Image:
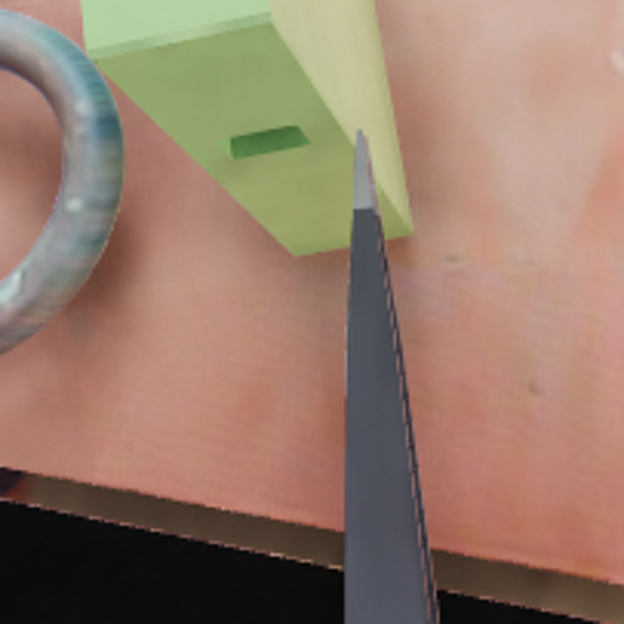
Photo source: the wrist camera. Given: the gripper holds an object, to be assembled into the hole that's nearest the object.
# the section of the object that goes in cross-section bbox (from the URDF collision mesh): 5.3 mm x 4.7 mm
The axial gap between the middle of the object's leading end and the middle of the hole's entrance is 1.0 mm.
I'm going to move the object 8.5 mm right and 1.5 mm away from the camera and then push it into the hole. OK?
Not yet. That move goes the wrong way. Tilt the object's rear end 6° right, pivoting on its leading end. Turn it 3° clockwise, as seen from its rear end. Shift the object 8.5 mm left and 1.5 mm away from the camera. Then guide it straight in.
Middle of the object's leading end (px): (361, 134)
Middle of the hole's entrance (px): (264, 142)
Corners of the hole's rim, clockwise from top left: (214, 140), (296, 124), (311, 144), (233, 160)
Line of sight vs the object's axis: 72°
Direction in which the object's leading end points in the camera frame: [-0.04, -0.92, 0.40]
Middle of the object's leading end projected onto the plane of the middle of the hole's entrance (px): (359, 122)
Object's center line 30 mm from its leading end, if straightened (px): (421, 494)
